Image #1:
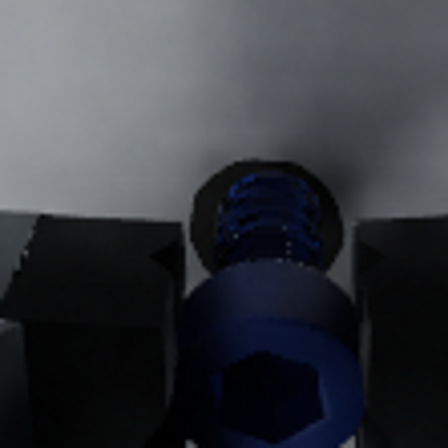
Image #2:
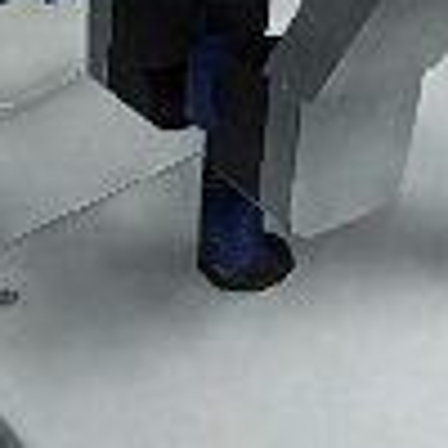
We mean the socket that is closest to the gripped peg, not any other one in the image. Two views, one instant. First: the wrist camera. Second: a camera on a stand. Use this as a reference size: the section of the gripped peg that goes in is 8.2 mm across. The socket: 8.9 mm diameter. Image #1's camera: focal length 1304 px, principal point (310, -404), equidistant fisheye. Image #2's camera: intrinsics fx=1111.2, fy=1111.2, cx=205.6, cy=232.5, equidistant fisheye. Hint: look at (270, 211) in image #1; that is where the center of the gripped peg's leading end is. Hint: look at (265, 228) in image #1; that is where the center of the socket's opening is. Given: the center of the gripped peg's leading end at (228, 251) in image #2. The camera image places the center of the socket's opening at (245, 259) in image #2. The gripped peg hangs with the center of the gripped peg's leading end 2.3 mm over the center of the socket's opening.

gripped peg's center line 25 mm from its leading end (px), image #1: (268, 370)
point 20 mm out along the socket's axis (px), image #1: (261, 320)
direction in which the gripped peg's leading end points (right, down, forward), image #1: [-0.02, 0.02, 1.00]
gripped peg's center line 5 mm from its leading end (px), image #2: (231, 219)
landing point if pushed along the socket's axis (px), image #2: (229, 264)
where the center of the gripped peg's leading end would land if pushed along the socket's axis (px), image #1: (270, 202)
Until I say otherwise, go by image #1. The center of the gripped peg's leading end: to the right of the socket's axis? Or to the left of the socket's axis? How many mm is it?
0 mm
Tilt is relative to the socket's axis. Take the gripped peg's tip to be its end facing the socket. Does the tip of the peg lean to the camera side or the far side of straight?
It leans to the camera side, by 7°.
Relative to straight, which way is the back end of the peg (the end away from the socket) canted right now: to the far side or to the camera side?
Far side
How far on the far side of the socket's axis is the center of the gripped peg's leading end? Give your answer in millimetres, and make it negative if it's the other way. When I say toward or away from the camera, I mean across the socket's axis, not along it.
-2
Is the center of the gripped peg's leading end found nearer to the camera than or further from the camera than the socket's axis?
nearer
